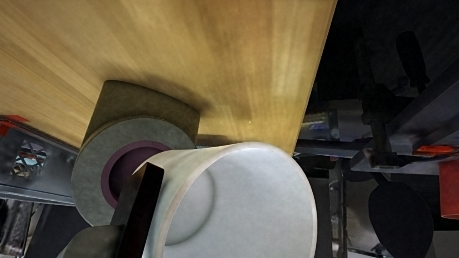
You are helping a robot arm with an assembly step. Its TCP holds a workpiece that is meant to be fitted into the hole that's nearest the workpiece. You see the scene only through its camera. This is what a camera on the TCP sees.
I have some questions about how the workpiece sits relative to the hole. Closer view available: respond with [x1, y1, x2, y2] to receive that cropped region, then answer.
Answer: [50, 48, 260, 258]
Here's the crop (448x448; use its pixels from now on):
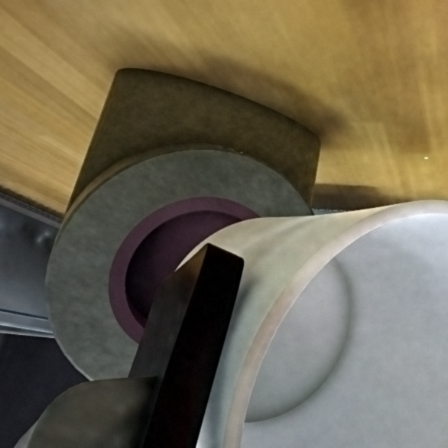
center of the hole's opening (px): (202, 277)
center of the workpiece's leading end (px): (264, 319)
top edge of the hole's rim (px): (198, 210)
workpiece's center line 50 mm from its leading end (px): (341, 360)
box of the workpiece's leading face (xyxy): [153, 218, 353, 427]
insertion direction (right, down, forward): [-0.48, -0.12, 0.87]
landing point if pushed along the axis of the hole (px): (208, 243)
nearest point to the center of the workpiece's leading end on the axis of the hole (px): (254, 372)
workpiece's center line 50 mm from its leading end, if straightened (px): (326, 404)
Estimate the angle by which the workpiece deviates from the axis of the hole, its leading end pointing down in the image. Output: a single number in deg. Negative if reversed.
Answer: 10
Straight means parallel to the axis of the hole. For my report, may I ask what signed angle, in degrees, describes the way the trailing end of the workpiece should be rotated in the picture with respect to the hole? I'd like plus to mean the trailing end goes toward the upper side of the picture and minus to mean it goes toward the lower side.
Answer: -10°
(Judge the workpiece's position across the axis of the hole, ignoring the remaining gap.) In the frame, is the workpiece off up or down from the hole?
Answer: up
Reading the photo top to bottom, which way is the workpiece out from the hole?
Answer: Toward the top
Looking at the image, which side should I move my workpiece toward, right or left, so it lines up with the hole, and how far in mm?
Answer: Left, 4 mm
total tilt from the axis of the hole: 11°
